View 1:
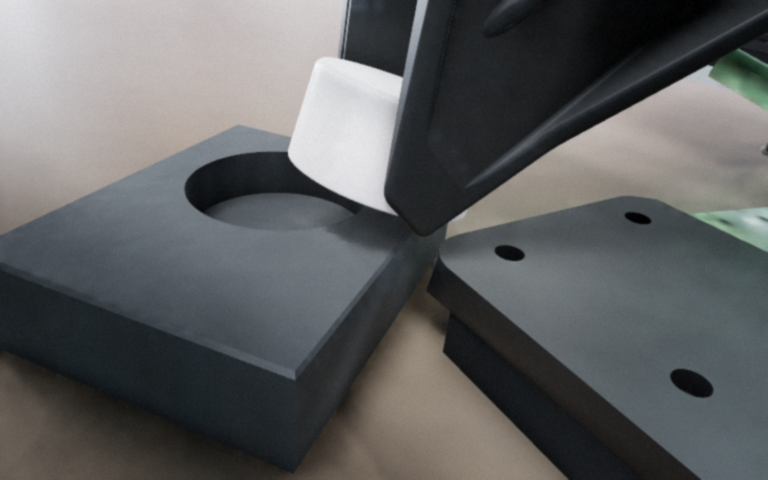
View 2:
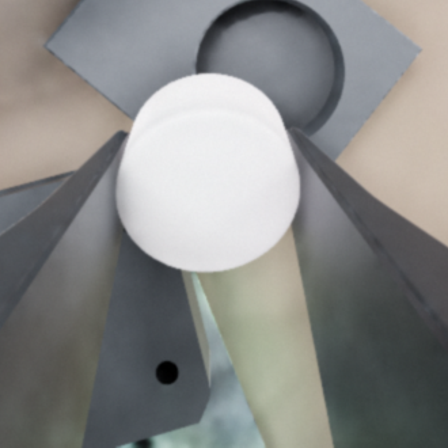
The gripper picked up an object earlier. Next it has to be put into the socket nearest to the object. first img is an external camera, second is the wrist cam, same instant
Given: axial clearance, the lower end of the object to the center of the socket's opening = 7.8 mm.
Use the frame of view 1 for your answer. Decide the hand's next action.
Swing the object's rear end 14.6 deg left and 7.2 deg closer to the camera, pivoting on its leading end. Move the object 21.3 mm left and 11.2 mm farther from the camera. Then push it straight in.
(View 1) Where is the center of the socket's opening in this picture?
(280, 185)
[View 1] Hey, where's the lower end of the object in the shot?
(378, 180)
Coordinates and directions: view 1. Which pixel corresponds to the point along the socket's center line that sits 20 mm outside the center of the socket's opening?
(280, 100)
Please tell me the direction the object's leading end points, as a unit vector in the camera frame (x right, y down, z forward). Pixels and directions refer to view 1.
[-0.33, 0.88, 0.35]
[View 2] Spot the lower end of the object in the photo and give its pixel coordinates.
(208, 146)
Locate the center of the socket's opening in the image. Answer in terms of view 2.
(268, 71)
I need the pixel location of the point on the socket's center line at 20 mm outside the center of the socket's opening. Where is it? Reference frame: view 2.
(275, 78)
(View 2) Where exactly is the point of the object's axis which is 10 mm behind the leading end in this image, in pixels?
(208, 169)
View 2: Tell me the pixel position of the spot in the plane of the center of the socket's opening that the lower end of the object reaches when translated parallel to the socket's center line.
(210, 138)
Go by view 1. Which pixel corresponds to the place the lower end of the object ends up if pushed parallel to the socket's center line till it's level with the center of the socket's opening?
(375, 213)
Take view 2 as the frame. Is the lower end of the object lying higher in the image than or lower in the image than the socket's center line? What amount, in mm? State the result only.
18.2 mm lower
